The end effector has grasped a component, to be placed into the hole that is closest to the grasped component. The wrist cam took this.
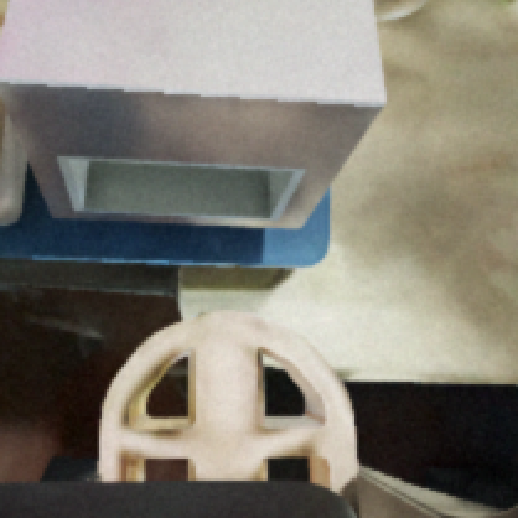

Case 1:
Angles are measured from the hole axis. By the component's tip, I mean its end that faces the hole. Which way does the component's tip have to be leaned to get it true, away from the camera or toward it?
Away
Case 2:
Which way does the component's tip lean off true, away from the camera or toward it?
Toward
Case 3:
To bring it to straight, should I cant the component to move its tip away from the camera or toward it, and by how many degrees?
Tip away from the camera, 7°
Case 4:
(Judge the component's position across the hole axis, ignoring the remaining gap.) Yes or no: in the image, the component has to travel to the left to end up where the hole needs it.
Yes
